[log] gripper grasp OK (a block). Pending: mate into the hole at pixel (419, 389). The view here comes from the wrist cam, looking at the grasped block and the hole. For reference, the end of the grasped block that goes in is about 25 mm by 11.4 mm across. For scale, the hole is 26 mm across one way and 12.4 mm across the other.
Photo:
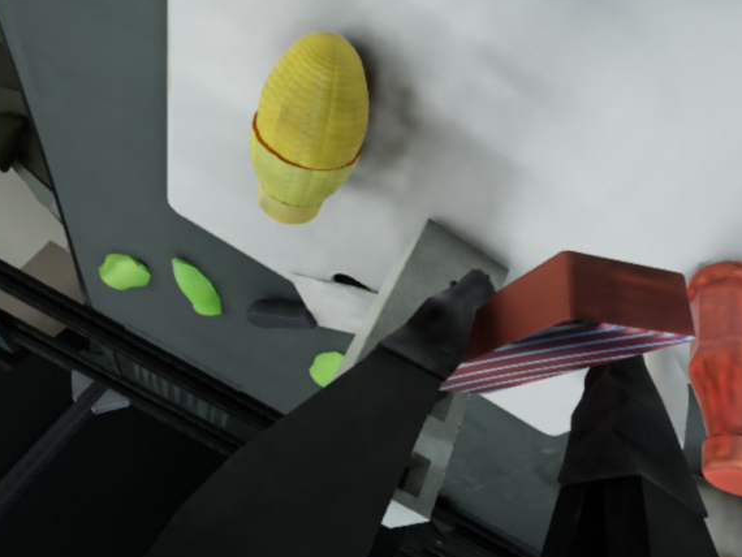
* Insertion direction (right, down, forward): [-0.46, 0.49, 0.74]
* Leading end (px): [447, 370]
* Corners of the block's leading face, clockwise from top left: [407, 346], [486, 355], [487, 394], [405, 388]
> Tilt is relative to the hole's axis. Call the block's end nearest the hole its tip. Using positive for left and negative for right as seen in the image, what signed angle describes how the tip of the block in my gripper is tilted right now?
-5°
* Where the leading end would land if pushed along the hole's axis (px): [398, 402]
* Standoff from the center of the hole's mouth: 36.0 mm
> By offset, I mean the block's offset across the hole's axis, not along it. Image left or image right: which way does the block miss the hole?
Image left
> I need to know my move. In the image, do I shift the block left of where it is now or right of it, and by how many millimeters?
Right of it, 7.4 mm
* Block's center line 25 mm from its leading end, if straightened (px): [494, 340]
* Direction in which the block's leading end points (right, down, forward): [-0.38, 0.38, 0.85]
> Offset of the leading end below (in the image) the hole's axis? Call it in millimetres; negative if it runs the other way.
+5.6
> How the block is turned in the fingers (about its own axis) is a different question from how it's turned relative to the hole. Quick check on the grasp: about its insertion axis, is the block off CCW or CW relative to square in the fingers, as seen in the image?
CCW
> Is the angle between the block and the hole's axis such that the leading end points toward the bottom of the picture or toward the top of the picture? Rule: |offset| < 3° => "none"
Up
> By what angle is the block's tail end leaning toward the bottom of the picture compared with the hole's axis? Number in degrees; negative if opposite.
+9
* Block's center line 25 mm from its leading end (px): [487, 354]
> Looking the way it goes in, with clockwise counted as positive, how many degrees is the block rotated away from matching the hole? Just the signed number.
-24
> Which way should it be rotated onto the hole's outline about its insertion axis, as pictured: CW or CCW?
CW
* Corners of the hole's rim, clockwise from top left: [394, 356], [454, 391], [444, 423], [380, 387]
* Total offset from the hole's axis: 9.3 mm
